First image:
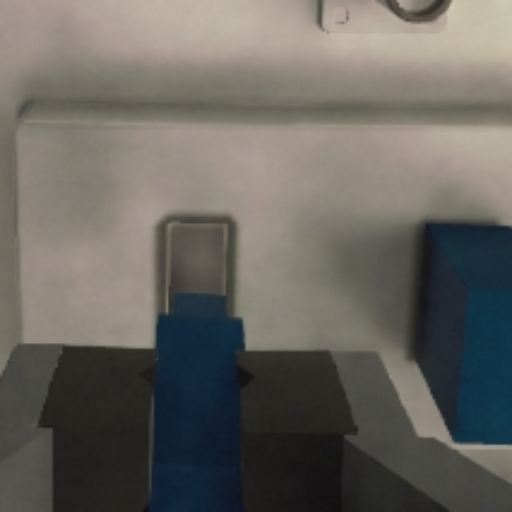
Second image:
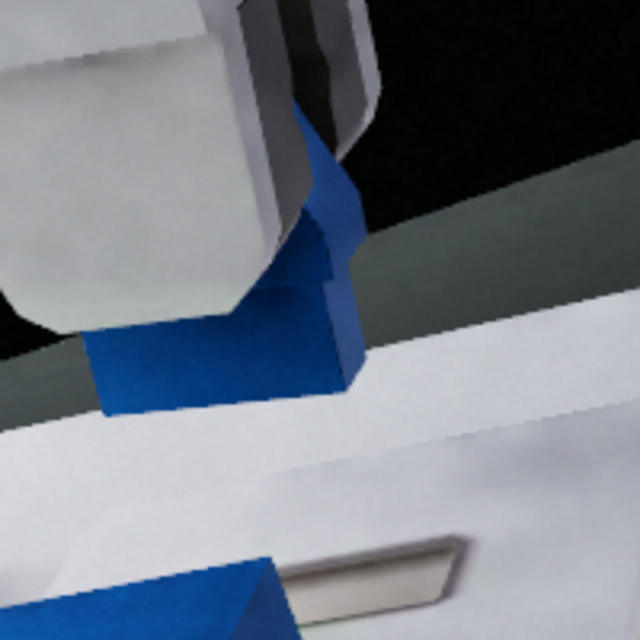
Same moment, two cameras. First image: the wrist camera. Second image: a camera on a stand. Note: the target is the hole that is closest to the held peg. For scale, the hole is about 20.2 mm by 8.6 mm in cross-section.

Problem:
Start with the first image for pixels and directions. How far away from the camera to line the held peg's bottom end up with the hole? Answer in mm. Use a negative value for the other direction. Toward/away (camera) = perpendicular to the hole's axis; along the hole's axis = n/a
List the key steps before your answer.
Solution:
The first image: leading end at (199, 363), hole at (196, 289)
The second image: leading end at (234, 388), hole at (312, 593)
Let g be the gap along the axis, d the offset away from the first image's camera, and s the offset to the right in the first image
s ≈ 0.1 mm
In the first image it looks 8.6 mm out along the axis: 0.51 g + 0.86 d = 8.6
In the second image it looks 15.3 mm out along the axis: 0.92 g + 0.13 d - 0.37 s = 15.3
Solving: g = 16.7 mm, d = 0.1 mm
Answer: -0.1

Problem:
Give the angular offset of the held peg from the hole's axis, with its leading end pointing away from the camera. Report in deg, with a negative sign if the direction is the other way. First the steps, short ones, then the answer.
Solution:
If it were straight, the held peg would be seen about 35° from end-on
It's seen about 28° from end-on
Its rear end leans 35 - 28 = 7° towards the camera, so its leading end points away from the camera
Answer: 7
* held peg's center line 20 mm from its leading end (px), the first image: (199, 471)
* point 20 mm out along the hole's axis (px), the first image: (198, 381)
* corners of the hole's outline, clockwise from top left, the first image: (166, 222), (229, 223), (225, 353), (166, 352)
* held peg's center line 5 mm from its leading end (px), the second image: (219, 323)
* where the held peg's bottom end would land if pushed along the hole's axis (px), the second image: (311, 594)
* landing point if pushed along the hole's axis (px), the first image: (197, 289)
